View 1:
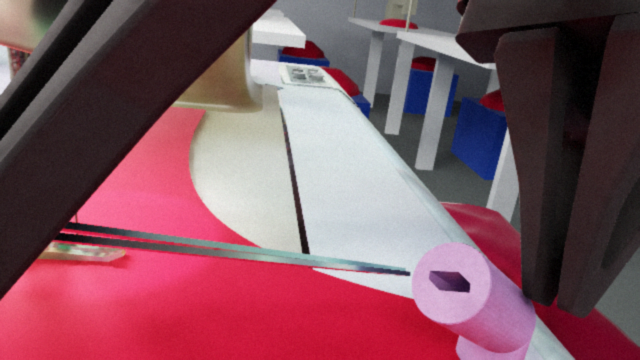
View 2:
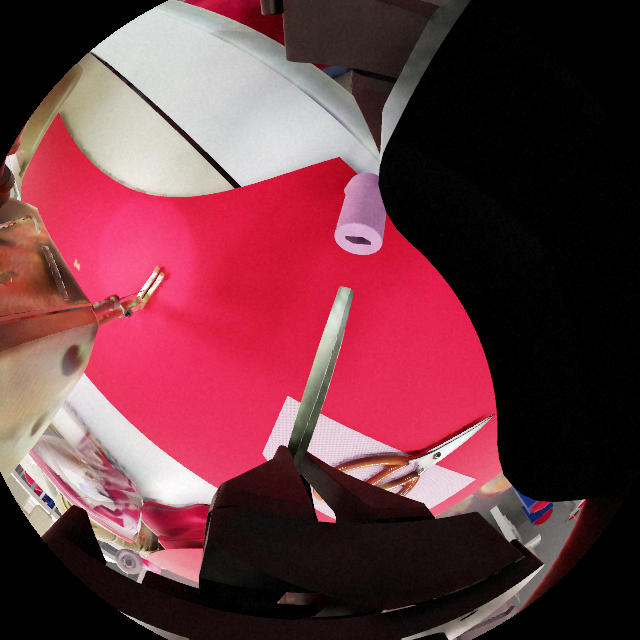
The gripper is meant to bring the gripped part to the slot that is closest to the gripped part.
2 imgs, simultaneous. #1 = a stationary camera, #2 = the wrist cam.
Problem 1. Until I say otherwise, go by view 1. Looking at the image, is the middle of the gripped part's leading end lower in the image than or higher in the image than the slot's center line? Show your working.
Leading end at (400, 271), slot at (448, 281)
Gap along the axis ≈ 23.7 mm
Pushed straight in, it lands at (442, 298)
Its miss has a component of 15.3 px toward the bottom of the picture
Scale that way ≈ 3.57 px/mm
Offset = 15.3 / 3.57 = 4.3 mm
Answer: Lower
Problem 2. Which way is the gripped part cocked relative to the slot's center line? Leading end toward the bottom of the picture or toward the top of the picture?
Up
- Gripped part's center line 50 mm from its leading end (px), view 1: (220, 250)
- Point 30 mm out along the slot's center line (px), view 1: (395, 243)
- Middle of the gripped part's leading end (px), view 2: (347, 288)
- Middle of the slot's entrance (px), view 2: (358, 240)
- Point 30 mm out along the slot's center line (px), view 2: (345, 295)
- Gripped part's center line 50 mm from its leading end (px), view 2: (314, 396)
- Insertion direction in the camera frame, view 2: [0.24, -0.91, 0.33]
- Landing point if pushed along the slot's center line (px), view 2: (356, 246)
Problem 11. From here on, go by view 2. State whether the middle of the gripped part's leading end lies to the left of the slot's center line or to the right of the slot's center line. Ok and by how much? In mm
Left, 0.1 mm
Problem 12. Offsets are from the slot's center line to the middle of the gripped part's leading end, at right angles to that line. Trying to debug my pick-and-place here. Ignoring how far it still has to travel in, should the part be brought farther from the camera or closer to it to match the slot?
Closer
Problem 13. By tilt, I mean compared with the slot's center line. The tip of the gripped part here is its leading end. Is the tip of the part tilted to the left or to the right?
The tip is tilted to the right.
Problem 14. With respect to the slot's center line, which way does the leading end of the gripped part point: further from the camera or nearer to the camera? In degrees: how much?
Nearer, 15°
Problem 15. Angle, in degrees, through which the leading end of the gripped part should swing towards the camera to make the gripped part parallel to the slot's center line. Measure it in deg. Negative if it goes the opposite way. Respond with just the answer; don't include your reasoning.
-15
